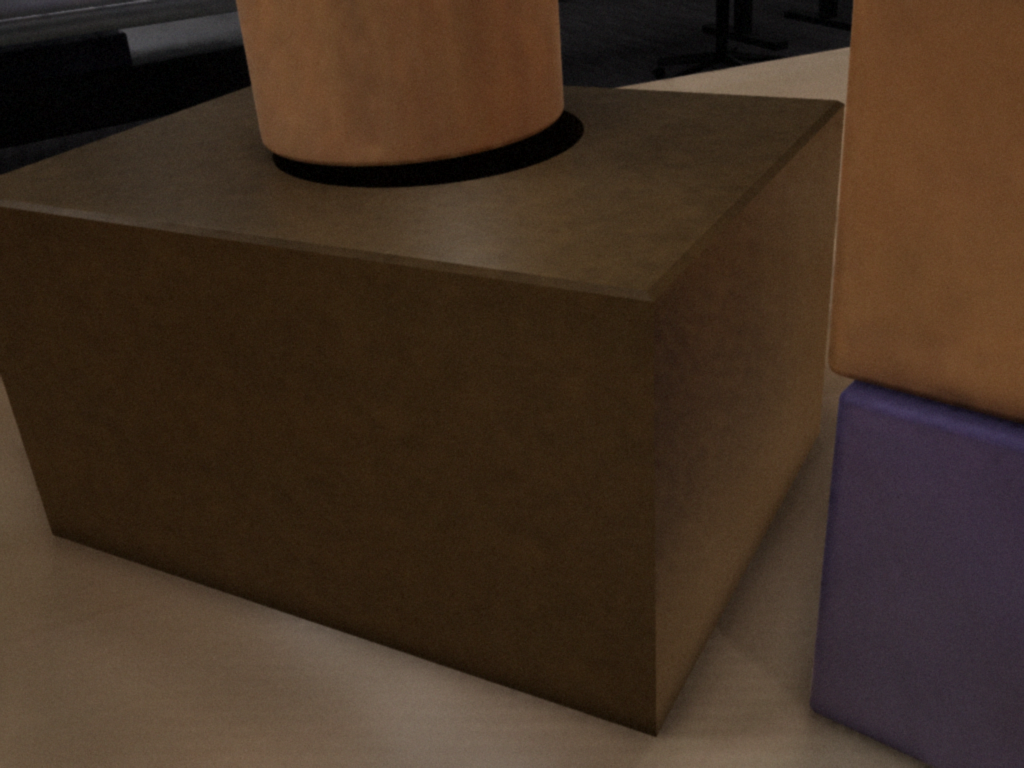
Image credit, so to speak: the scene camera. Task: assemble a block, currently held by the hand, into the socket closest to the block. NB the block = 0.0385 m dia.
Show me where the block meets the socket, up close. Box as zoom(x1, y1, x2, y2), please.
zoom(30, 0, 660, 630)
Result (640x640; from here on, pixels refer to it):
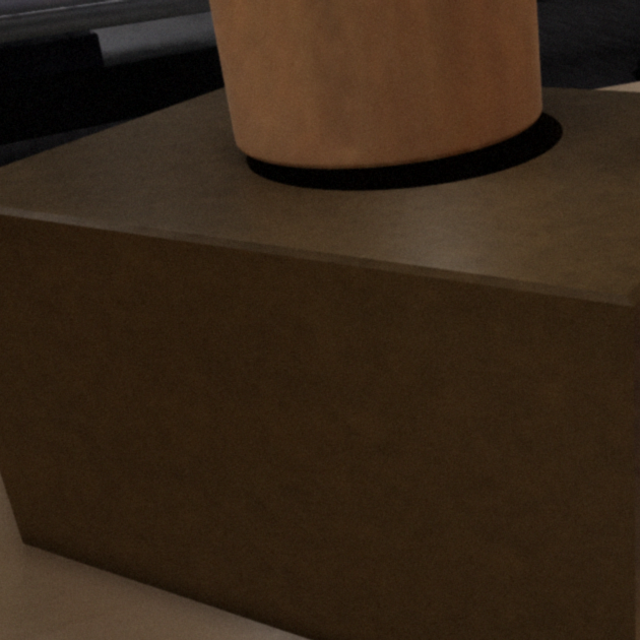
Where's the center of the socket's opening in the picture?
[405, 140]
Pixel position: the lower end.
[390, 124]
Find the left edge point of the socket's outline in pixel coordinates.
[245, 155]
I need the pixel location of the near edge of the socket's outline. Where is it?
[411, 188]
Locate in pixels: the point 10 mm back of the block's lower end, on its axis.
[380, 41]
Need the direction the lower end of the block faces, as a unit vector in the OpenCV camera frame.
[0.08, 0.88, 0.47]
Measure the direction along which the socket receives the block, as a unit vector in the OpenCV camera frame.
[0.07, 0.88, 0.47]
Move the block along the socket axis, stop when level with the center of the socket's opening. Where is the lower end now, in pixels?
[392, 137]
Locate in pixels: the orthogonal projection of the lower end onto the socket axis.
[404, 127]
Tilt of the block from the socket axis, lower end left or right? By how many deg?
Right, 1 deg
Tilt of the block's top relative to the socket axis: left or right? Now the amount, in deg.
Left, 1 deg
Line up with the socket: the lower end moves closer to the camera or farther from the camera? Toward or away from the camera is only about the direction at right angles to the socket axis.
Closer
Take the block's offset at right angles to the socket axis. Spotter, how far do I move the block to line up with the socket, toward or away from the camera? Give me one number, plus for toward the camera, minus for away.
+2 mm
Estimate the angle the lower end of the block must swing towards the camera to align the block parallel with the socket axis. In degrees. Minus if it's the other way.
0
